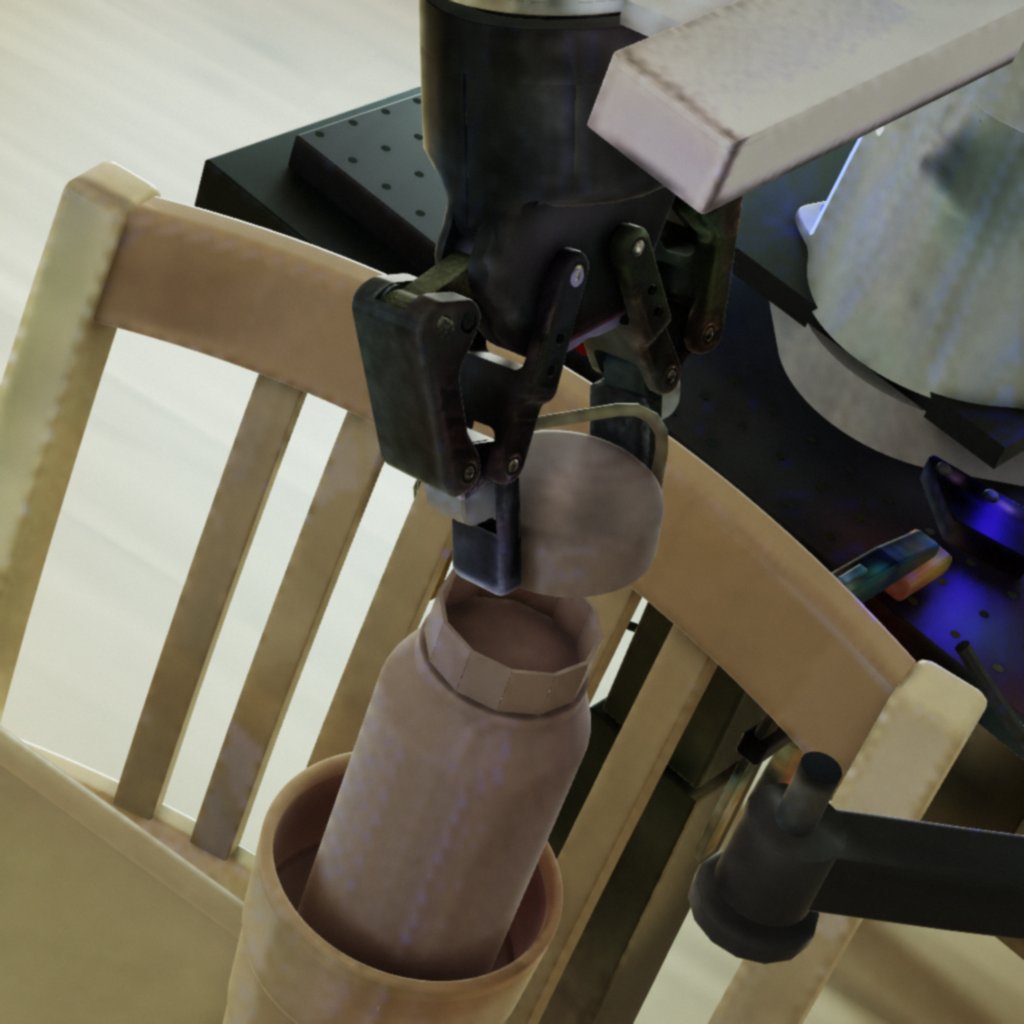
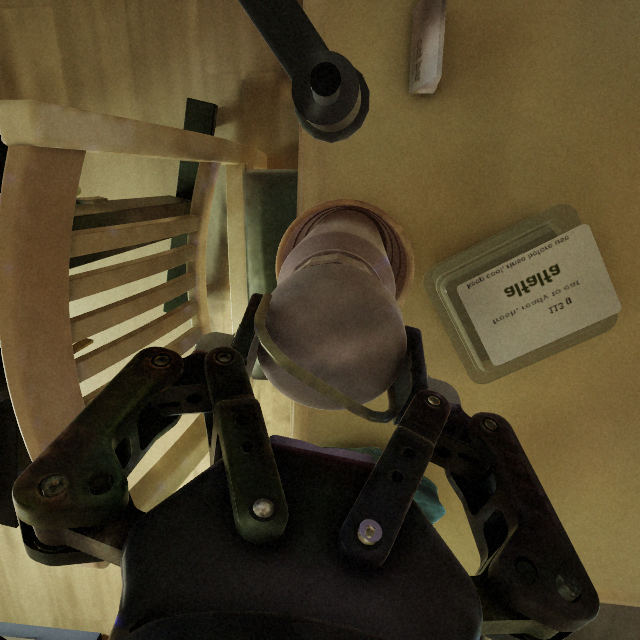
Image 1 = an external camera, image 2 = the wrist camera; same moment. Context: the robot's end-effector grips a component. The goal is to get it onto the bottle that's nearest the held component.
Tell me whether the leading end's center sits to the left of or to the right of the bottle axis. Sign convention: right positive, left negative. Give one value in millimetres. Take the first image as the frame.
2
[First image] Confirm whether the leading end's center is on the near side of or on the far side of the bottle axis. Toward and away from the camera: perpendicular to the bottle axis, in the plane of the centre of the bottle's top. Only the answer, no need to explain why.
Near side
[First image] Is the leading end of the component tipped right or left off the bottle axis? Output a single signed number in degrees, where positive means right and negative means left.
10
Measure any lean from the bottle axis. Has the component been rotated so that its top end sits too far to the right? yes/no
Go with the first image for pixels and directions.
no
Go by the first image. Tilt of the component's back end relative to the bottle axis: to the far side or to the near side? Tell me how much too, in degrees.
Far side, 1 degree
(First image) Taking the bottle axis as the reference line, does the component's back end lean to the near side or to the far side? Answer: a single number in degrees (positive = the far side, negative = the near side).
1
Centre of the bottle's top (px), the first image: (521, 614)
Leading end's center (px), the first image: (558, 535)
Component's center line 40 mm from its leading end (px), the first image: (575, 426)
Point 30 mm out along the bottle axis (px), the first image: (548, 543)
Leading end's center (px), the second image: (331, 329)
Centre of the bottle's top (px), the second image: (331, 311)
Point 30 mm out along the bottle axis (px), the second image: (326, 330)
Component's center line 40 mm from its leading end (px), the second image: (327, 384)
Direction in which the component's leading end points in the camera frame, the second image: [0.06, -0.45, 0.89]
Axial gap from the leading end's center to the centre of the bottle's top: 37 mm
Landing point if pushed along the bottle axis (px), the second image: (336, 306)
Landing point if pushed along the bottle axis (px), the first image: (524, 622)
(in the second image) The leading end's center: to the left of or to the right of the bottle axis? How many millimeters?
Right, 2 mm
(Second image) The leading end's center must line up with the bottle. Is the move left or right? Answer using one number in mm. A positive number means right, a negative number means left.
-2
